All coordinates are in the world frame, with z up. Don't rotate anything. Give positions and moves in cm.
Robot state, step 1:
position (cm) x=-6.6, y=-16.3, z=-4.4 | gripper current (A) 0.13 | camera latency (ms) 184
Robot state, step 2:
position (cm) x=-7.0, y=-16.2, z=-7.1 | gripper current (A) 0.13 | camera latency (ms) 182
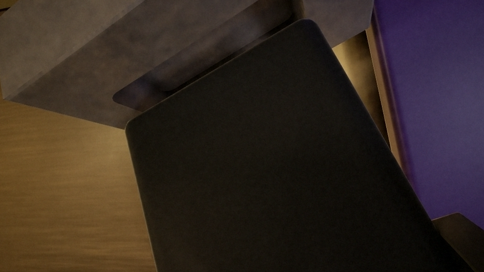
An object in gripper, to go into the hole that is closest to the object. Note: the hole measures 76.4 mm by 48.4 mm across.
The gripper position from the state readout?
x=-7.0, y=-16.2, z=-7.1
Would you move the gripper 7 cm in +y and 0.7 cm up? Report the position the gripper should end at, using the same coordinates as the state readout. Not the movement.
x=-7.0, y=-9.2, z=-6.4
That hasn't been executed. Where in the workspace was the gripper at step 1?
x=-6.6, y=-16.3, z=-4.4
